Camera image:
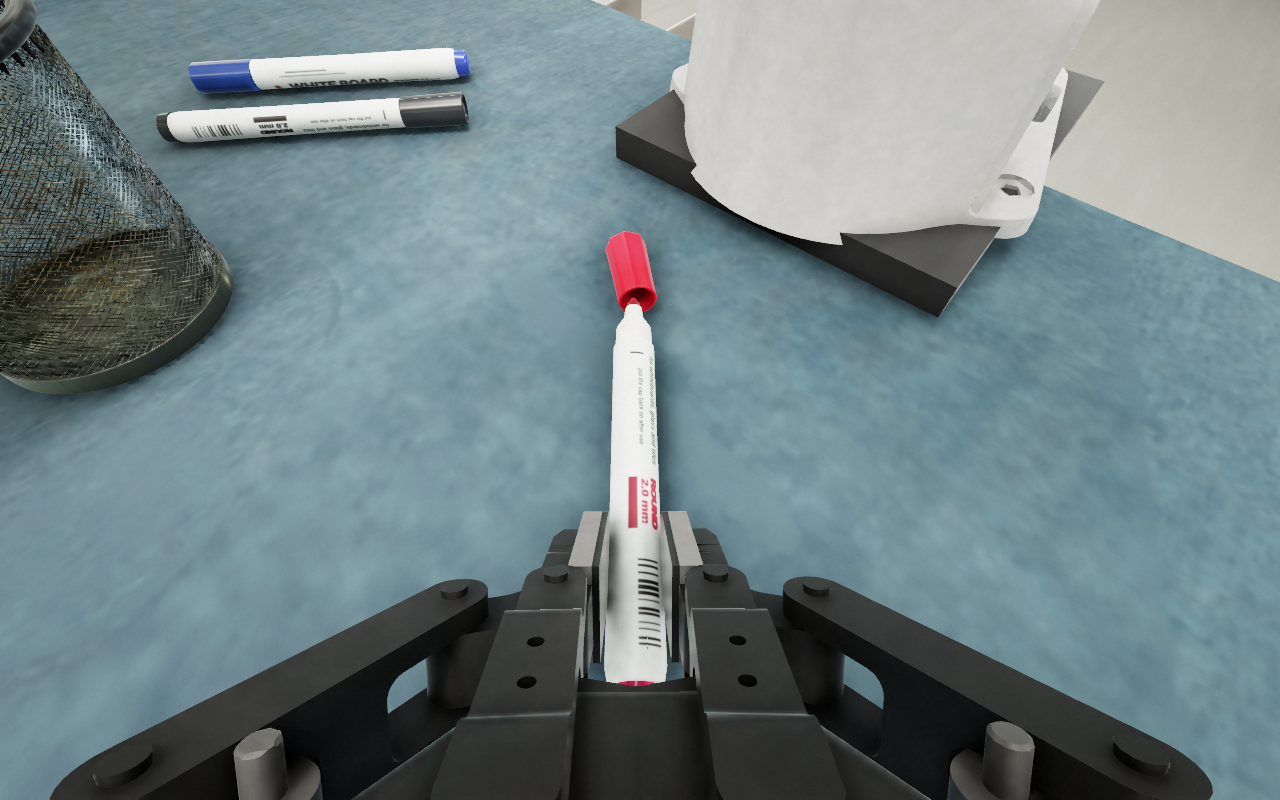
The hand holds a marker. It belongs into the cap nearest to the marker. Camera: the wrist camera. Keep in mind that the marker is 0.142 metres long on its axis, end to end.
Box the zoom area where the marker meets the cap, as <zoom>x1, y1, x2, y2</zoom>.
<zoom>560, 250, 680, 370</zoom>
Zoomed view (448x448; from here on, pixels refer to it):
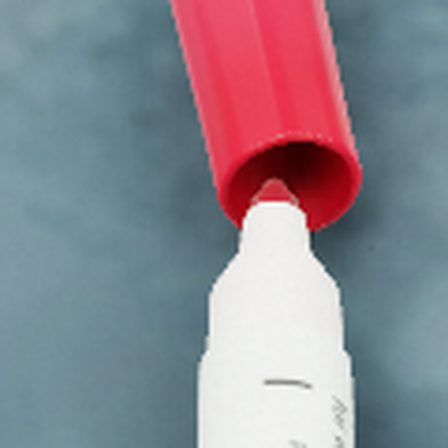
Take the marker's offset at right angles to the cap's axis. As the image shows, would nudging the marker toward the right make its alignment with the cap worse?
No
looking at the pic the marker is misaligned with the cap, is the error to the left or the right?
to the left
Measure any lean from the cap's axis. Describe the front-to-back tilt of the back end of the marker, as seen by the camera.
Leaning toward the camera
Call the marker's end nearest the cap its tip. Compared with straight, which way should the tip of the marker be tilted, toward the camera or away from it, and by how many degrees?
Toward the camera, 4°
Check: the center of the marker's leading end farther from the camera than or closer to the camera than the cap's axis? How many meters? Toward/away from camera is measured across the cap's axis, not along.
0.0027 m closer
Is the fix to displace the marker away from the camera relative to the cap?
Yes
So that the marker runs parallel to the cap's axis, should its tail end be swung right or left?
right
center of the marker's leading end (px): (274, 184)
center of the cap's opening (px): (290, 188)
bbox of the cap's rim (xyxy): [227, 141, 352, 233]
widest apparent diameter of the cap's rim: 128 px
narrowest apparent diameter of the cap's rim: 89 px
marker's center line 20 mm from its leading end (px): (275, 324)
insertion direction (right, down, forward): [-0.17, -0.81, 0.56]
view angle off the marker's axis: 43°
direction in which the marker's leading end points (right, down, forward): [-0.01, -0.80, 0.61]
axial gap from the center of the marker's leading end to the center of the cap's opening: 0.0014 m
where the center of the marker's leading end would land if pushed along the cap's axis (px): (272, 174)
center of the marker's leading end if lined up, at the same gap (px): (292, 198)
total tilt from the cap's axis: 9°
